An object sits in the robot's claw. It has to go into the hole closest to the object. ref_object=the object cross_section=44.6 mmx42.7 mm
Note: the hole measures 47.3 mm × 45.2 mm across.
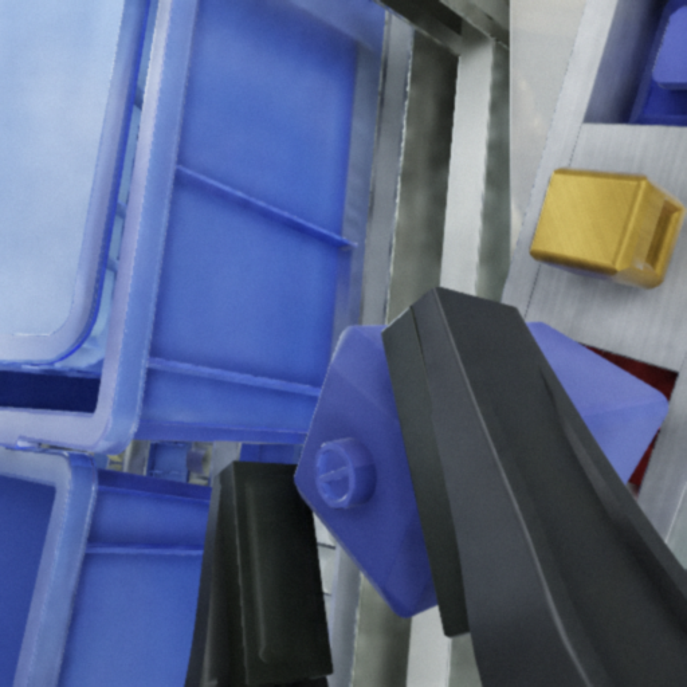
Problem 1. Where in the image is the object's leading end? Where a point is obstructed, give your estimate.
(561, 426)
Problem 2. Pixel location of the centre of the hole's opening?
(568, 427)
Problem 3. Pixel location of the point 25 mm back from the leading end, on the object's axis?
(504, 438)
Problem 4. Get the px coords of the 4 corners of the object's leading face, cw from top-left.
(534, 316), (676, 400), (591, 544), (475, 446)
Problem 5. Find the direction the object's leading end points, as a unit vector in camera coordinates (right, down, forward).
[0.78, -0.04, 0.63]
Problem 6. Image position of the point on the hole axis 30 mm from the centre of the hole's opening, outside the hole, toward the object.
(515, 431)
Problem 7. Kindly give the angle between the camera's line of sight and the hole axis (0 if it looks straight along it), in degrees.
25
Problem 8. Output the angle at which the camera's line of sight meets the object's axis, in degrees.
33
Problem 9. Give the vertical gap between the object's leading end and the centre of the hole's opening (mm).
10
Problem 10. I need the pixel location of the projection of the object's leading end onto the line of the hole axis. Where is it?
(552, 428)
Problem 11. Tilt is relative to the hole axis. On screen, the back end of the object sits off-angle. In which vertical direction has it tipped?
Down
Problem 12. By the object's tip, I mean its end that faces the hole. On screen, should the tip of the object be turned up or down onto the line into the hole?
down
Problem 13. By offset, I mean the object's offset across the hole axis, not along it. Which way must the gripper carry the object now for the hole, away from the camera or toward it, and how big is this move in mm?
Away from the camera, 3 mm.
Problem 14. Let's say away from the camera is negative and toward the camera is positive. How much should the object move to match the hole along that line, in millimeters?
-3 mm
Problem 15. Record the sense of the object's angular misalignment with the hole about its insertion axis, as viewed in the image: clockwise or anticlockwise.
clockwise
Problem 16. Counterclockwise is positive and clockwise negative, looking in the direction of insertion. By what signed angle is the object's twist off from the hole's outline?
-13°
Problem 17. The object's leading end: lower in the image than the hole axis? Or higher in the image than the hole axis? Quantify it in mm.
0 mm
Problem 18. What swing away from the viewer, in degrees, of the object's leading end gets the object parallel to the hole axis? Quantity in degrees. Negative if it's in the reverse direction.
7
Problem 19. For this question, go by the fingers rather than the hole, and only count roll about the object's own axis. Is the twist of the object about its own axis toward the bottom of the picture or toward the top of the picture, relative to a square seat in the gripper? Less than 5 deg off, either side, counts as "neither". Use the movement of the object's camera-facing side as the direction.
Up
